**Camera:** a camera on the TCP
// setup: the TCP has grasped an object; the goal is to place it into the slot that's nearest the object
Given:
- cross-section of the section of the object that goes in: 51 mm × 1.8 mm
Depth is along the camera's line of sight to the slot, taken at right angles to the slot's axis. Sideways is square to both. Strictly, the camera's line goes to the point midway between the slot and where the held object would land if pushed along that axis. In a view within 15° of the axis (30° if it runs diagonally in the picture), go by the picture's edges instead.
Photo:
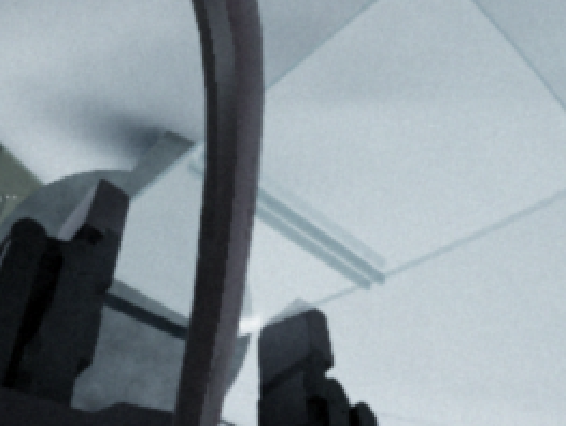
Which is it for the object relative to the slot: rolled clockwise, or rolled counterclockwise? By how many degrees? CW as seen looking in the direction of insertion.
1° clockwise
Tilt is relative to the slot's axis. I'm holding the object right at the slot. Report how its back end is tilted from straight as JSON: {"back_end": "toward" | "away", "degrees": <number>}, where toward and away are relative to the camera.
{"back_end": "away", "degrees": 16}
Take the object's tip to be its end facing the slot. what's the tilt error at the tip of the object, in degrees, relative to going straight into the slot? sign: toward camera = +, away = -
+16°
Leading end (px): [154, 297]
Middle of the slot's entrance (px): [121, 305]
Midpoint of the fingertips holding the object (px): [200, 270]
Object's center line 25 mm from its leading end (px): [208, 268]
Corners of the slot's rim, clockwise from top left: [48, 264], [197, 332], [192, 344], [42, 276]
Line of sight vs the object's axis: 35°
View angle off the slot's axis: 16°
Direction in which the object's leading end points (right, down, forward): [-0.54, 0.39, 0.75]
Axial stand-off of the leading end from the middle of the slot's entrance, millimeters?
Can't tell exactly from this far: probably 26 to 46 mm. A closer look would help.
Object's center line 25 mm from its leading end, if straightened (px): [186, 281]
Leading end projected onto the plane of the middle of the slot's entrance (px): [124, 313]
